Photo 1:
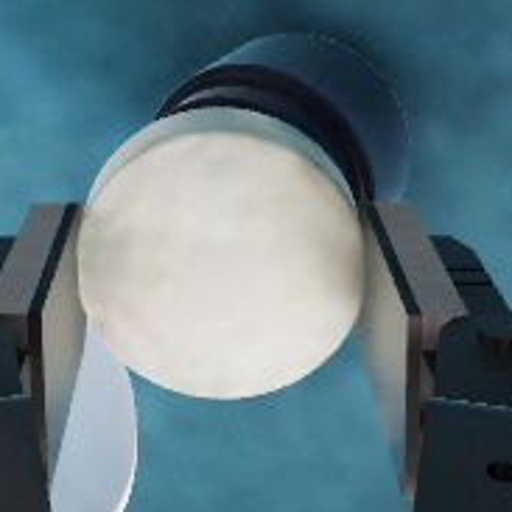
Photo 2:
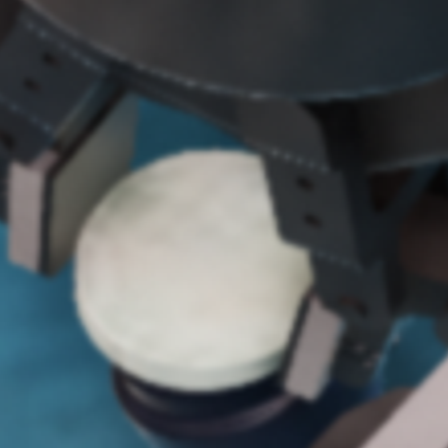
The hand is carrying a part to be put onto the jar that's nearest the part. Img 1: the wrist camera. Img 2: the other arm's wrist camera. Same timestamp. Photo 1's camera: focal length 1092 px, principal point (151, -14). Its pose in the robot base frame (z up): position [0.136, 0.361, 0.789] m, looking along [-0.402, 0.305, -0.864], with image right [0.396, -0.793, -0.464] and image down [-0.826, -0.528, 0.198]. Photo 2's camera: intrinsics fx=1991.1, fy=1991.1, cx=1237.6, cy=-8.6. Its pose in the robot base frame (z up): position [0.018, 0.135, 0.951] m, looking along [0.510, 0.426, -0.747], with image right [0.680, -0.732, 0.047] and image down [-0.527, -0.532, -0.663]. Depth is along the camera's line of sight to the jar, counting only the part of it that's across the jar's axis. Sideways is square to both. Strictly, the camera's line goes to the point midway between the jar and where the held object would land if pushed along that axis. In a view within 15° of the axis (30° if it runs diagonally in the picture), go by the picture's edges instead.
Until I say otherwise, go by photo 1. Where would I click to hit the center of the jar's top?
(227, 208)
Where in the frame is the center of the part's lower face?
(220, 236)
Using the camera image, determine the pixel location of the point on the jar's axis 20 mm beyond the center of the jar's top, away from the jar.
(168, 262)
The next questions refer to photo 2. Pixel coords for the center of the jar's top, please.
(212, 306)
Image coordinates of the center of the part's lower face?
(210, 279)
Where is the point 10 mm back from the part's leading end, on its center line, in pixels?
(213, 256)
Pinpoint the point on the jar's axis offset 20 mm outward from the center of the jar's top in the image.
(171, 242)
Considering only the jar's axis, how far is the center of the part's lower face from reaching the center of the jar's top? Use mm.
10 mm
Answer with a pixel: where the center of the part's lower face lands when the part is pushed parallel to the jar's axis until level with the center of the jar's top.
(228, 310)
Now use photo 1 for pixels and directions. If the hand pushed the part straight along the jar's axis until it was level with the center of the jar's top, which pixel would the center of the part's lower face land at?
(246, 211)
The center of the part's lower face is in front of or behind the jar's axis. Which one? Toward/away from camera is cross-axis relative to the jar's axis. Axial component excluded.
in front
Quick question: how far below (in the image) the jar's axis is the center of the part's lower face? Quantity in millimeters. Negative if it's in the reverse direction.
2
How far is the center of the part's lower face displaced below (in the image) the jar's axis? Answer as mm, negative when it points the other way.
2
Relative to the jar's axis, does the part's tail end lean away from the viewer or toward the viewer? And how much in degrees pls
16° toward
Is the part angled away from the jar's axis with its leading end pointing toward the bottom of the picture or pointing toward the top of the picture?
up
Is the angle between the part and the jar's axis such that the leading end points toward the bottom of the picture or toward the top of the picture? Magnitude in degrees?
19° up
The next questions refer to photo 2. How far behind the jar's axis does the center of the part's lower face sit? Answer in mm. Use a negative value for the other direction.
-3
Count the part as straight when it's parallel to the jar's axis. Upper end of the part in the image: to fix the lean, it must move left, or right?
left
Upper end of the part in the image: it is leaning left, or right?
right
